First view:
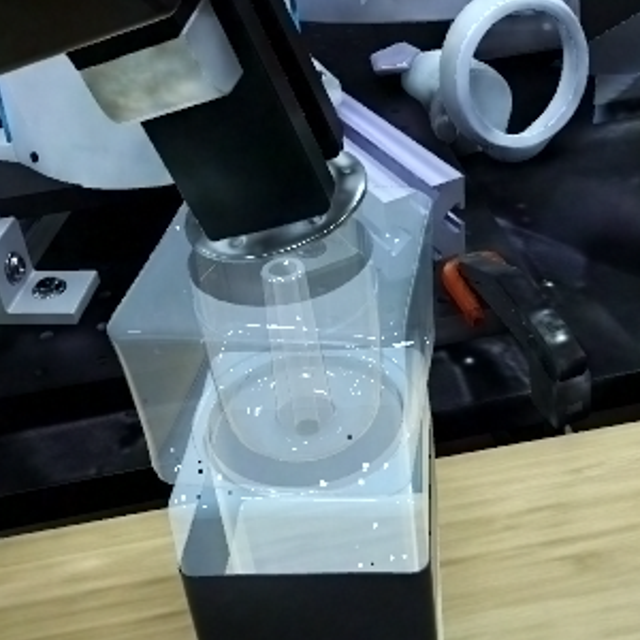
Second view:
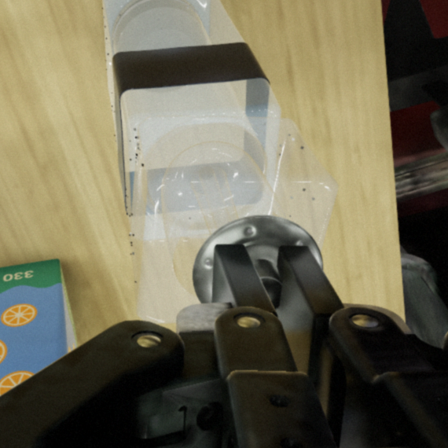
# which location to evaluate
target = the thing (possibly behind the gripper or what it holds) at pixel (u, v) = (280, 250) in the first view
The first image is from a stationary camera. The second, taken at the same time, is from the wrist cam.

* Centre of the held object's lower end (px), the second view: [257, 272]
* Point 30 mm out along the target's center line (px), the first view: [254, 82]
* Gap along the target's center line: 7.0 mm

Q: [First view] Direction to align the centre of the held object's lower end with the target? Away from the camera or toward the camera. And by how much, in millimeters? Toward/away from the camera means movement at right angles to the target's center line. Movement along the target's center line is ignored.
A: Toward, 4.1 mm
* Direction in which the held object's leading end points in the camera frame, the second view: [-0.02, -0.41, 0.91]
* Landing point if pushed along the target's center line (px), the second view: [250, 254]

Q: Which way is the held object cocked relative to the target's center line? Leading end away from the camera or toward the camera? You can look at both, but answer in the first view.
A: Away

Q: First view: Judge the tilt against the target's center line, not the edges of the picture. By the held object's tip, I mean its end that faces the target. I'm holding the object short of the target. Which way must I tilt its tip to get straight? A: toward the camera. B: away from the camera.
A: A
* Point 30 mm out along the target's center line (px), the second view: [264, 344]

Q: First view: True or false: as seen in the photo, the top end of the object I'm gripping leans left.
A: True

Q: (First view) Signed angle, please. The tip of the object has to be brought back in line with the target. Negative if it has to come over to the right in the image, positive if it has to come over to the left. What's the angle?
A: 10.2°
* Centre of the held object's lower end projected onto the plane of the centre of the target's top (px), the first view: [281, 238]
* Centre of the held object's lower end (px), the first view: [276, 202]
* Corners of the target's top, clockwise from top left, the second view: [150, 179], [343, 179], [305, 322], [137, 326]
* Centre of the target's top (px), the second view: [234, 257]
